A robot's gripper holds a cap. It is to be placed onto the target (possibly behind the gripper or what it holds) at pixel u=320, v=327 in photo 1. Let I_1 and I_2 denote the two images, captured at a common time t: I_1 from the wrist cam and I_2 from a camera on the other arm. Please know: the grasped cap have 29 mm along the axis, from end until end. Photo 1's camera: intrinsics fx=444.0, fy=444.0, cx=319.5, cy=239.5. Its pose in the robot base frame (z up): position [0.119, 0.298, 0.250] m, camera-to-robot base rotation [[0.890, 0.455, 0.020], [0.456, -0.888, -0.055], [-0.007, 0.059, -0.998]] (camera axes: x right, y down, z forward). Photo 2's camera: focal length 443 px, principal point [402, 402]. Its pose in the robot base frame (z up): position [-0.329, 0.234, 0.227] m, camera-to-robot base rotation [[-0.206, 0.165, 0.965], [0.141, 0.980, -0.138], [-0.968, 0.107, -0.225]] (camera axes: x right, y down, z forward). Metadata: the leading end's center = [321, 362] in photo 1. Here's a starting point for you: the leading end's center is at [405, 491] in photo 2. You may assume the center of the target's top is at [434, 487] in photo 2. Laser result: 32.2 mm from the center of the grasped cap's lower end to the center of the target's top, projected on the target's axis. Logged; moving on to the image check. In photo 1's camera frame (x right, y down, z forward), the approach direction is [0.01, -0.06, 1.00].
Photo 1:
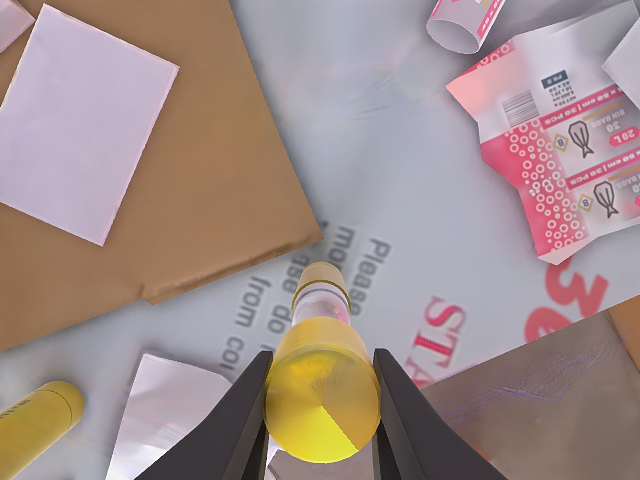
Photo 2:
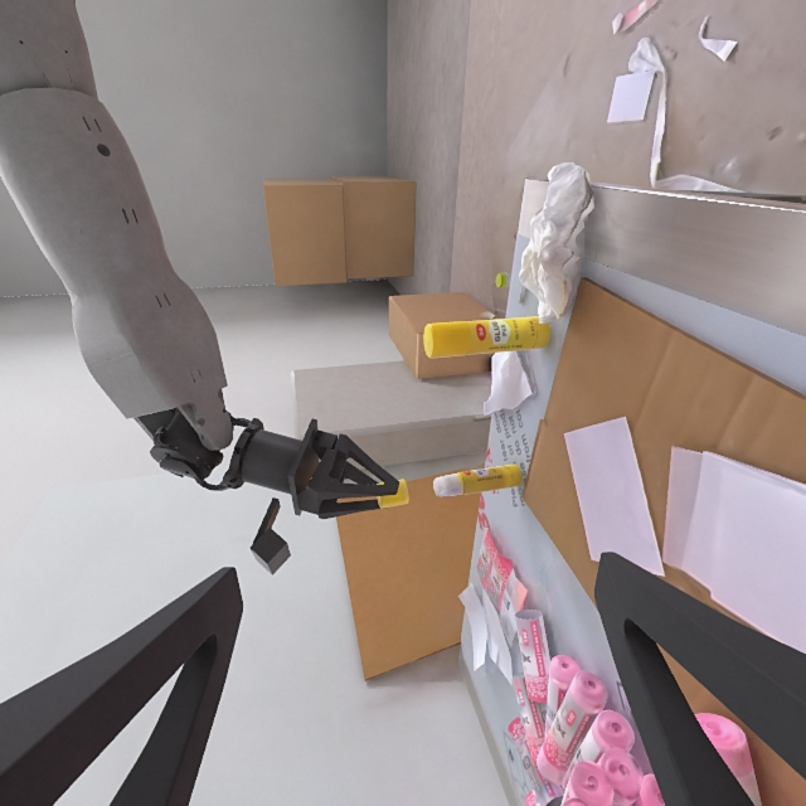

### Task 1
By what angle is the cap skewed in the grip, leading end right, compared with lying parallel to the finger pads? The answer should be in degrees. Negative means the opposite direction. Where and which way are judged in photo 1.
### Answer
0
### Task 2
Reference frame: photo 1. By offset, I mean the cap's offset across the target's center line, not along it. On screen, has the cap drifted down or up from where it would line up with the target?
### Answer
Down
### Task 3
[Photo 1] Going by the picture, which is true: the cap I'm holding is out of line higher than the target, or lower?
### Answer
lower
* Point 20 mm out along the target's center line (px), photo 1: [320, 344]
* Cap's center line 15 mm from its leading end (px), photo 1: [321, 382]
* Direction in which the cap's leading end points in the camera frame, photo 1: [0.00, -0.03, 1.00]
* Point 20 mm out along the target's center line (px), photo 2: [416, 490]
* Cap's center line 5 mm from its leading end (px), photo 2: [400, 492]
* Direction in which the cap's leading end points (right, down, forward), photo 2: [0.96, -0.13, 0.23]
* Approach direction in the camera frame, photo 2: [0.97, -0.11, 0.23]
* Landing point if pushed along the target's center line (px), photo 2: [434, 486]
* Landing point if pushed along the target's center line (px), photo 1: [322, 331]
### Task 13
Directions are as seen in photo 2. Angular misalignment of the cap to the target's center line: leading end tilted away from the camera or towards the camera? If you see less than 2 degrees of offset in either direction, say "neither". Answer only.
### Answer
neither
